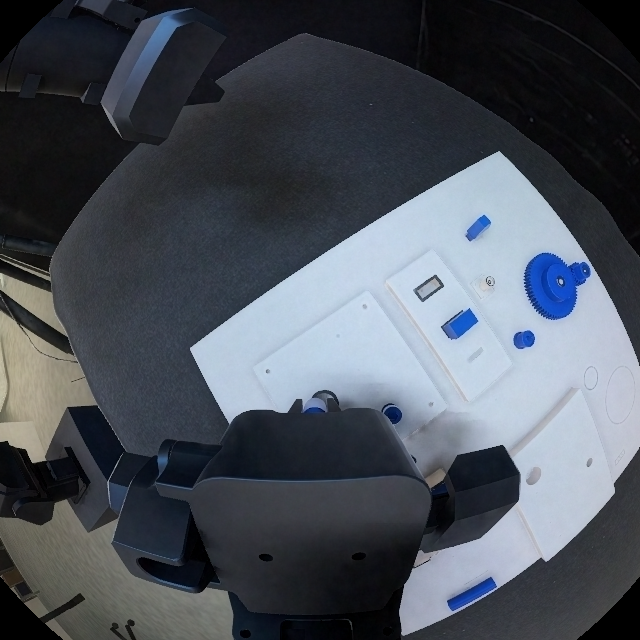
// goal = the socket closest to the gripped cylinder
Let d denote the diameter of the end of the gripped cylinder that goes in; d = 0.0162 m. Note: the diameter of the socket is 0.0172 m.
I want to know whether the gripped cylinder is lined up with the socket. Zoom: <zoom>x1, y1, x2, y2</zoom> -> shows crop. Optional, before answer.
<zoom>250, 370, 350, 470</zoom>
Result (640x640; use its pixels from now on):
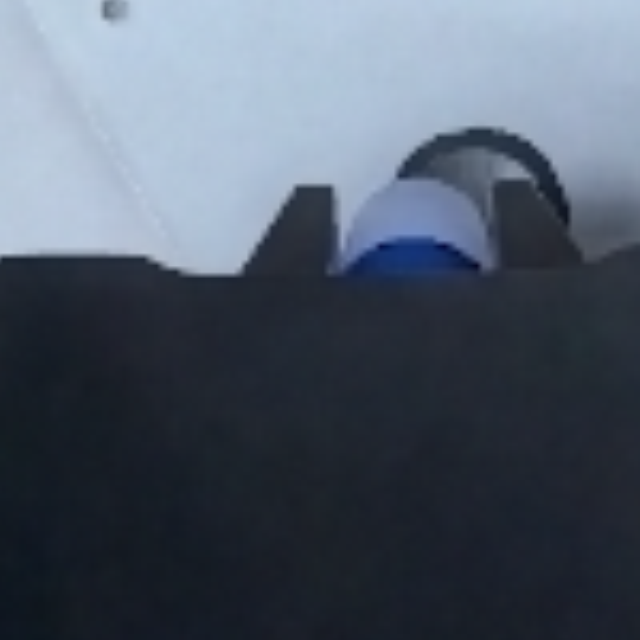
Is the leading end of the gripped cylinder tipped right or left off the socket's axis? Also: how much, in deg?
Left, 8°
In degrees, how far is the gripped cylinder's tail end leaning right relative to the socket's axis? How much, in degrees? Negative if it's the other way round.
8
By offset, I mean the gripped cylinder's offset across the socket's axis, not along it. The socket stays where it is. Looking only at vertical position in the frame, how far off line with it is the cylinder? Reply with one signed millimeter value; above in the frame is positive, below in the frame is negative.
-3 mm
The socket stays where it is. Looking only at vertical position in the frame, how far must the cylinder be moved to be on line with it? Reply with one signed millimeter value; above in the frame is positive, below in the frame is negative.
+3 mm
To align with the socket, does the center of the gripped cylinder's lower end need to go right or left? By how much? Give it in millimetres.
Right, 6 mm
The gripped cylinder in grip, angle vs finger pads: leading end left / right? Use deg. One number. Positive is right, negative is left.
1
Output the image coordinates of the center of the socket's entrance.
(475, 221)
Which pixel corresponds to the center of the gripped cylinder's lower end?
(417, 246)
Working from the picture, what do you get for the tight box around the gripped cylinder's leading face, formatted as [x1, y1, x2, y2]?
[347, 177, 487, 313]
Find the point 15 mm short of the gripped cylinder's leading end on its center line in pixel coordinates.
(416, 265)
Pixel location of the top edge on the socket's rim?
(475, 148)
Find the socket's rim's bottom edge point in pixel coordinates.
(475, 292)
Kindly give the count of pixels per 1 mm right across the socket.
8.5
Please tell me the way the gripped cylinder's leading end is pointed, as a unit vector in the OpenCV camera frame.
[-0.01, 0.17, 0.99]
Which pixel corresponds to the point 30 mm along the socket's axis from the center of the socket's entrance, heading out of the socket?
(438, 257)
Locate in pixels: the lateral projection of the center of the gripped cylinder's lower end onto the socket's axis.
(470, 225)
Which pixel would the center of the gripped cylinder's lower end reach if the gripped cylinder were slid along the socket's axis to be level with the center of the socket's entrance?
(423, 241)
